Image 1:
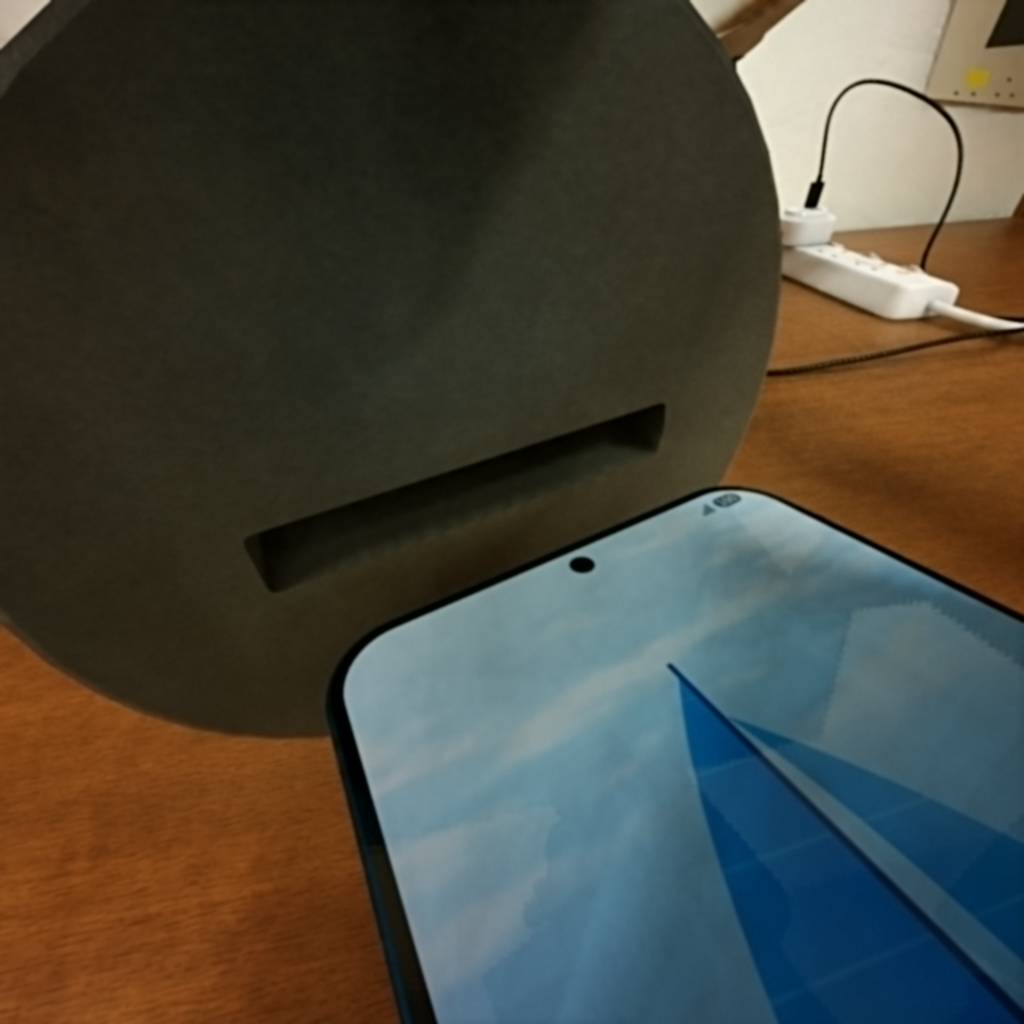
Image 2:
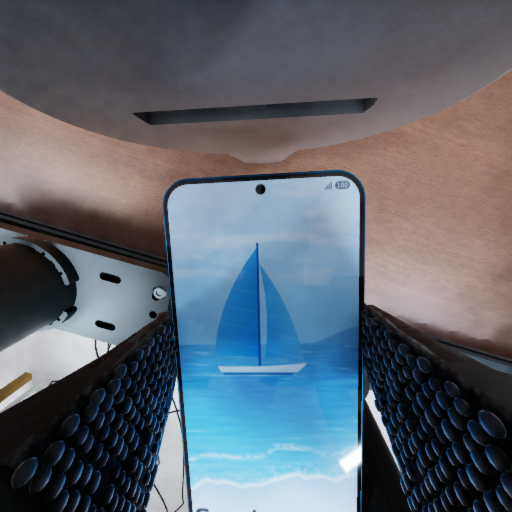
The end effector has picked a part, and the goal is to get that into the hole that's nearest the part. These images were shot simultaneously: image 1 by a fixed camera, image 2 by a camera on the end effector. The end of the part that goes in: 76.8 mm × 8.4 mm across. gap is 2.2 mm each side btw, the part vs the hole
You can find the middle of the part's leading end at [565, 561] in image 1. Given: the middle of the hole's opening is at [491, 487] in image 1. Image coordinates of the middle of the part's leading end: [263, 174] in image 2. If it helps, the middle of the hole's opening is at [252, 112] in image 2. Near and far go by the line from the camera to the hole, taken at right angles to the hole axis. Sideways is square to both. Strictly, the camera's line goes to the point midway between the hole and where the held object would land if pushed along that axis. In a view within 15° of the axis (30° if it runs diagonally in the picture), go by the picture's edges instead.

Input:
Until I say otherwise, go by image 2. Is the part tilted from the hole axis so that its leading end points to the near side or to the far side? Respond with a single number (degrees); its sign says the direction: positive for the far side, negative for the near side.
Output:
7
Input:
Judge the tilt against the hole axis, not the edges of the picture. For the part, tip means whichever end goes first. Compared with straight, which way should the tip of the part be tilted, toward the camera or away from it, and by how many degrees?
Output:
Toward the camera, 7°
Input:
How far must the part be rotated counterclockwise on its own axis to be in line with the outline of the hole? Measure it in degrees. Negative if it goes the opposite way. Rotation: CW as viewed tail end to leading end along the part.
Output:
1
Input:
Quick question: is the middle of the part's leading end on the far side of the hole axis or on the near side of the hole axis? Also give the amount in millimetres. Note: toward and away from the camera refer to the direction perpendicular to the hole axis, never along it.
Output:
3 mm to the far side
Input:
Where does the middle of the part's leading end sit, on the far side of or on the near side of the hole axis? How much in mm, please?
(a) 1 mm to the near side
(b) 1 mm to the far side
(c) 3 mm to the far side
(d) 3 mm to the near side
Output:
c
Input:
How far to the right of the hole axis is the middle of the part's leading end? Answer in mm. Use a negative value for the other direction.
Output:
3
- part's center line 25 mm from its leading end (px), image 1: [678, 673]
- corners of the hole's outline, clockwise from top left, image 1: [239, 538], [669, 400], [659, 453], [270, 595]
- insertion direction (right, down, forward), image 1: [-0.47, -0.56, 0.68]
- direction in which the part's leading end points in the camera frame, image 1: [-0.46, -0.46, 0.76]
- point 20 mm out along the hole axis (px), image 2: [254, 173]
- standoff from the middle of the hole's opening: 20 mm
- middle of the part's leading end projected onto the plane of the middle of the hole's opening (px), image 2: [261, 115]
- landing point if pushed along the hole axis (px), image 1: [506, 493]
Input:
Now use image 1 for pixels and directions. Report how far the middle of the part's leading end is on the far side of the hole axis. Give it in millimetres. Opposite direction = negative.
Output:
4
